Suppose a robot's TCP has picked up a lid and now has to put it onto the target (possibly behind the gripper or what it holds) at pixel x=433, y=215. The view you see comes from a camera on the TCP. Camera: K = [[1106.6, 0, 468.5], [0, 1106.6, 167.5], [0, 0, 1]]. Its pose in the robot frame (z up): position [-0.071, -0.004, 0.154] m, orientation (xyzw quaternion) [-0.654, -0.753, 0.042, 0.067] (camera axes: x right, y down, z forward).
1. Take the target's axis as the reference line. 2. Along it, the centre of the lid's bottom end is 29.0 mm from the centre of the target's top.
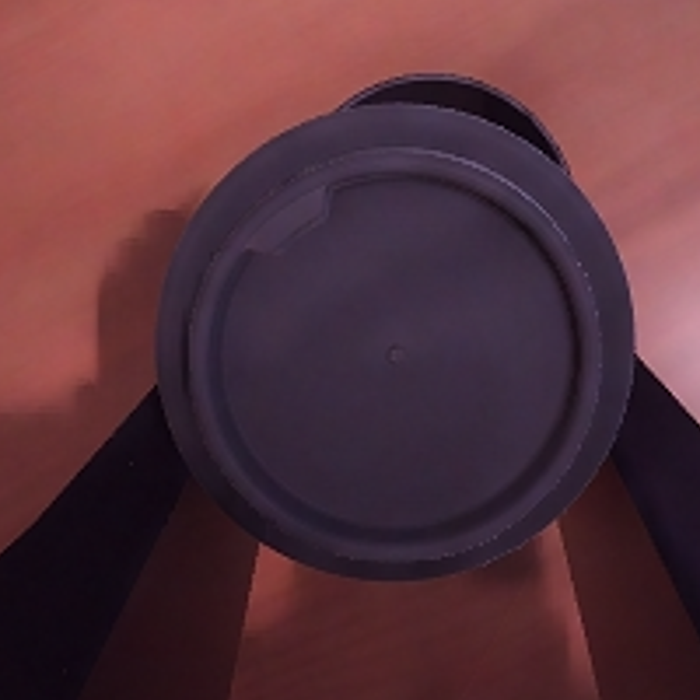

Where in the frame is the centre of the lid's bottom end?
[398, 338]

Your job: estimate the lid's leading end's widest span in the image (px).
471

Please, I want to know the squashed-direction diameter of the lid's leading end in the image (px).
463

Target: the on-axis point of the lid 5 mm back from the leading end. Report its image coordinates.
[397, 351]

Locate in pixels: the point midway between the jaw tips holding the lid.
[405, 318]

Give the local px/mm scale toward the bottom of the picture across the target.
9.4

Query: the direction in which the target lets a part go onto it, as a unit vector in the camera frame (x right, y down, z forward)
[-0.05, 0.15, 0.99]

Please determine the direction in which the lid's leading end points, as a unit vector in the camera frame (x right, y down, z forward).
[-0.05, -0.04, 1.00]

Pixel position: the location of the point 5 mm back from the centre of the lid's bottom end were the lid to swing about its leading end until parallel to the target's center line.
[397, 338]

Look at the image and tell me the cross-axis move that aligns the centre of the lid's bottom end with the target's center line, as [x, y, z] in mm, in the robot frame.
[-13.1, 1.3, 0.0]

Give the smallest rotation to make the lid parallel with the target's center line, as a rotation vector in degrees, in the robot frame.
[2, -11, 0]

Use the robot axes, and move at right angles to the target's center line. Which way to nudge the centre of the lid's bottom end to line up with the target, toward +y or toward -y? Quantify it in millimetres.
1.3 mm +y

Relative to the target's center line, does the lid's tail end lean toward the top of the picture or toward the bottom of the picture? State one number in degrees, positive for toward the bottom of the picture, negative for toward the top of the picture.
+11

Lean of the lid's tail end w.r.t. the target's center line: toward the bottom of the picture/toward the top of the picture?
down

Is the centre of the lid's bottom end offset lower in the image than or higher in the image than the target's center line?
lower
